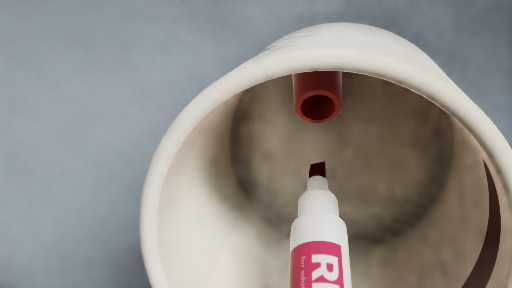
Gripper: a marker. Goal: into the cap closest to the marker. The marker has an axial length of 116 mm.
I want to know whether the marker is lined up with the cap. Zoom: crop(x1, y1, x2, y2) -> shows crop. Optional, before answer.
crop(200, 68, 420, 288)
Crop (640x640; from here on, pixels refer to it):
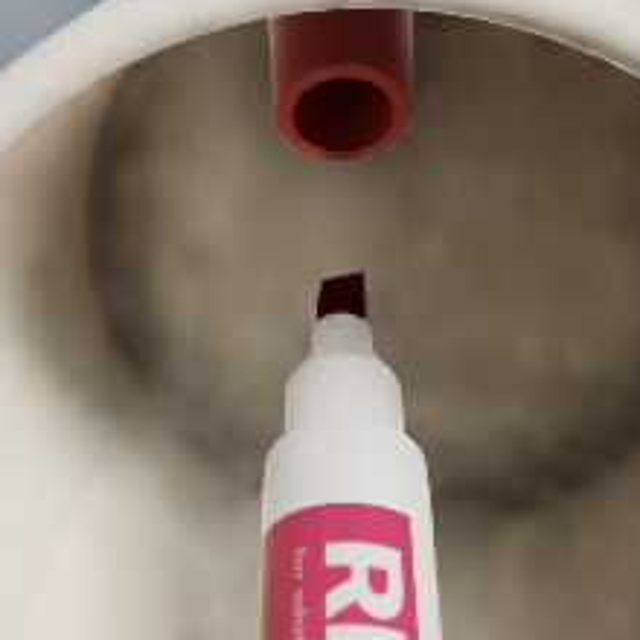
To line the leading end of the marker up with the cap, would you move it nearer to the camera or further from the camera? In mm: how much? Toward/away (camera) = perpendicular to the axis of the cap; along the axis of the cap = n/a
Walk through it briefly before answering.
Leading end at [345, 280], cap at [343, 115]
Gap along the axis ≈ 24.3 mm
Pushed straight in, it lands at [339, 126]
Its miss has a component of 10.9 px further from the camera
Scale that way ≈ 5.97 px/mm
Offset = 10.9 / 5.97 = 1.8 mm
So: 1.8 mm nearer
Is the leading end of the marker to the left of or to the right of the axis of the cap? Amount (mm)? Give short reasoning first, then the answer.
Leading end at [345, 280], cap at [343, 115]
Gap along the axis ≈ 24.3 mm
Pushed straight in, it lands at [339, 126]
Its miss has a component of 4.1 px to the left
Scale that way ≈ 8.34 px/mm
Offset = 4.1 / 8.34 = 0.5 mm
So: 0.5 mm left
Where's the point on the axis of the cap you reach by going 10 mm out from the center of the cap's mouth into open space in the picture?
[345, 175]
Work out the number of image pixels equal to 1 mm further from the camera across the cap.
6.0
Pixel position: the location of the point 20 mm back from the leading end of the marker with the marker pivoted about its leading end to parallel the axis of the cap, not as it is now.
[350, 432]
